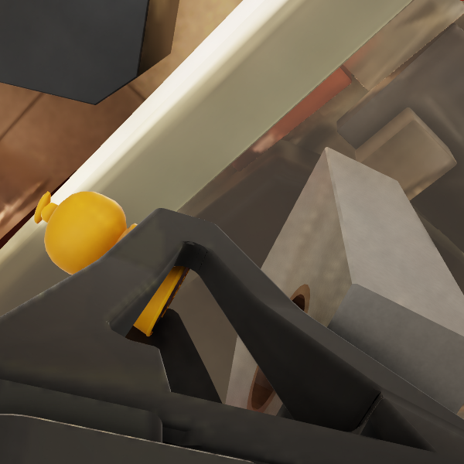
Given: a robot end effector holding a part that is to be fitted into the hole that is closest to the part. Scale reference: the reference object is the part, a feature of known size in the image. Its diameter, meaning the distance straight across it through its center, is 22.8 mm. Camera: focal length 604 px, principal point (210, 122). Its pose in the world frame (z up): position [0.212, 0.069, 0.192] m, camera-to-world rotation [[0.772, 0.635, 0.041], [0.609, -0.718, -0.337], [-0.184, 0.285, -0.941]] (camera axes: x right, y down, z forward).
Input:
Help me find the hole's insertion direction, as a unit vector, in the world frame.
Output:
[0.97, 0.25, 0.00]

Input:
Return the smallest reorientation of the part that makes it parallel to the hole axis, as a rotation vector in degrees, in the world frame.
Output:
[-1, 5, 1]

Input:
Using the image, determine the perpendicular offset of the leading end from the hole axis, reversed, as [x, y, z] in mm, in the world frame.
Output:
[0.7, -2.6, -0.2]

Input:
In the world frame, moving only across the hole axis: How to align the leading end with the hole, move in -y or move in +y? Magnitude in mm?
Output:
2.6 mm -y

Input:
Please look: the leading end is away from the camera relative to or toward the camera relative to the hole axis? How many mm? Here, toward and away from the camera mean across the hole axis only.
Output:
1.8 mm toward

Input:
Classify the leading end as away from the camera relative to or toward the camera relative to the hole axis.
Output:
toward

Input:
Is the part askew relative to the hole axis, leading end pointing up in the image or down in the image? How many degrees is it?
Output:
4 degrees down

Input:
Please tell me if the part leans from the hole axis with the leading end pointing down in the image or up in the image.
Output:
down

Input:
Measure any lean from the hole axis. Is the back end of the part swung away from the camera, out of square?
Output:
Yes
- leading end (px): (177, 288)
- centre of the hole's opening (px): (277, 350)
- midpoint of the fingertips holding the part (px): (165, 265)
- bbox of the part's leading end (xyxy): [149, 241, 203, 336]
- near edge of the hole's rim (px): (290, 356)
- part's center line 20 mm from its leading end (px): (98, 241)
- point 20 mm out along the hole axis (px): (194, 308)
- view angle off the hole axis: 78 degrees
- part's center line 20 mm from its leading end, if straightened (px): (94, 246)
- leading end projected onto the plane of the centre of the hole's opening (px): (283, 341)
